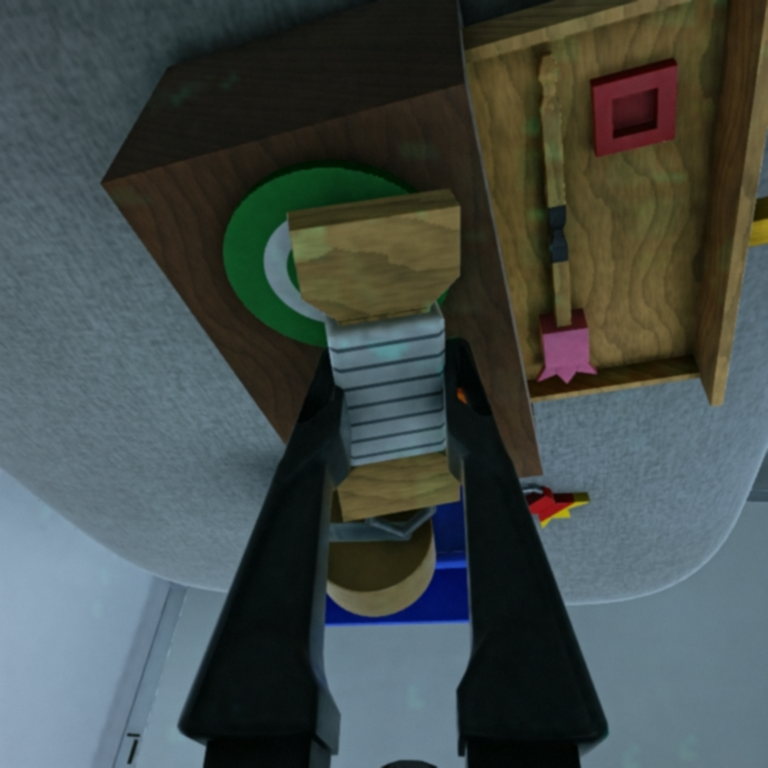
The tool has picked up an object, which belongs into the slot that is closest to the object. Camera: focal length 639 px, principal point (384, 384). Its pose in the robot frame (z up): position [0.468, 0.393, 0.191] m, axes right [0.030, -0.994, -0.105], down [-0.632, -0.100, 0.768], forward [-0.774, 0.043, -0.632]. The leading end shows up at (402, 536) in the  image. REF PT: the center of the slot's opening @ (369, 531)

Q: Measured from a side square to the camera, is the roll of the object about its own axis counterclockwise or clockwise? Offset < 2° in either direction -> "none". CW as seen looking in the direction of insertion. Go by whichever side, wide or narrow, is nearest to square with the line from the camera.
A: Counterclockwise
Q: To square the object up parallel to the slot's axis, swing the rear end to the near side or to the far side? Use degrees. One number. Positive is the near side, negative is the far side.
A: 9
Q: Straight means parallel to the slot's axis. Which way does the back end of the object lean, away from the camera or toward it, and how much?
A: Away from the camera, 9 degrees.
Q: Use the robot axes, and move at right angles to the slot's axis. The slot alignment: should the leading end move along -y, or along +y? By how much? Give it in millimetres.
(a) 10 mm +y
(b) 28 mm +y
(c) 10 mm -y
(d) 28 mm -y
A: a
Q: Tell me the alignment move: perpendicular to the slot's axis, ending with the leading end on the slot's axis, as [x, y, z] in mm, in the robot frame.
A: [-1.4, 9.5, -1.7]
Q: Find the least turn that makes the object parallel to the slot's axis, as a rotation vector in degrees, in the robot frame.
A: [1, -10, 1]
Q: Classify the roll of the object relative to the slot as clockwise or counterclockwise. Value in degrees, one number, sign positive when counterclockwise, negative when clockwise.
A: 13
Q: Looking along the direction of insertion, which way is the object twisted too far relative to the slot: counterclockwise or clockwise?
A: counterclockwise
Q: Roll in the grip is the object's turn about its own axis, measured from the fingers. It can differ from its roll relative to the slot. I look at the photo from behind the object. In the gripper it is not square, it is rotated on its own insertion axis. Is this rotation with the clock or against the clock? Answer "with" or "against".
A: against
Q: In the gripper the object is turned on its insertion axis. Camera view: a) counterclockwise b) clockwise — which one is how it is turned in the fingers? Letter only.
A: a
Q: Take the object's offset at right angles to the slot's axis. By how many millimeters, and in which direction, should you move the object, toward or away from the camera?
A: 5 mm away from the camera
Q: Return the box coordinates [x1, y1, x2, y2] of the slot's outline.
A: [332, 522, 407, 540]
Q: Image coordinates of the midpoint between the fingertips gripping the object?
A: (391, 372)
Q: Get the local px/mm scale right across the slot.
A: 3.6
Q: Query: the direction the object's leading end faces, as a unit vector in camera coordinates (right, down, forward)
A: [0.08, 0.76, 0.65]
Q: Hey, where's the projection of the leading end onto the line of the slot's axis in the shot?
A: (368, 529)
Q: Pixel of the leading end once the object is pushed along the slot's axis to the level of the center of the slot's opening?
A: (403, 538)
